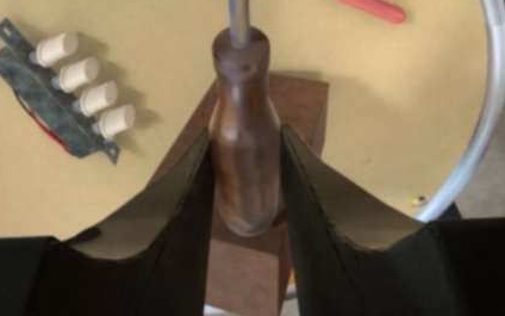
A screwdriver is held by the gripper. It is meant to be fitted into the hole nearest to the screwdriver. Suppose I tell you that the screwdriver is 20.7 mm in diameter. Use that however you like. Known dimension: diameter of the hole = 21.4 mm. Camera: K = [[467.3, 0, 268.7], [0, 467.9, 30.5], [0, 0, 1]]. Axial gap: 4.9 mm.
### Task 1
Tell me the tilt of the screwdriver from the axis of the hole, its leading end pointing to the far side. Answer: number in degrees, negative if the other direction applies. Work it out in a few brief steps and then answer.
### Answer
Leading end at (249, 213)
50 mm back along its center line: (245, 129)
If it were straight, that would be at (245, 104)
The difference has a component of 21.6 px to the near side
At about 2.2 px/mm, that's 21.6 / 2.2 = 9.8 mm
Its back end leans asin(9.8 / 50) = 11° that way, so its leading end points to the far side
Answer: 11
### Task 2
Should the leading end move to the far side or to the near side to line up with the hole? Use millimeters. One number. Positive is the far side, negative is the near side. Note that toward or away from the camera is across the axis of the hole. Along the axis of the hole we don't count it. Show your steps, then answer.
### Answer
Leading end at (249, 213), hole at (253, 194)
Gap along the axis ≈ 4.9 mm
Pushed straight in, it lands at (249, 222)
Its miss has a component of 27.7 px to the near side
Scale that way ≈ 2.18 px/mm
Offset = 27.7 / 2.18 = 12.7 mm
Answer: 12.7
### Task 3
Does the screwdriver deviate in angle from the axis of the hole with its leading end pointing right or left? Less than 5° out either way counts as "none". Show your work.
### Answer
Leading end at (249, 213)
50 mm back along its center line: (245, 129)
If it were straight, that would be at (245, 104)
The difference has a component of 0.9 px left
At about 3.34 px/mm, that's 0.9 / 3.34 = 0.3 mm
Its back end leans asin(0.3 / 50) = 0° that way
Answer: none
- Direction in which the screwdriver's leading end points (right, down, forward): [-0.01, 0.75, 0.66]
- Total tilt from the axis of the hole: 11°
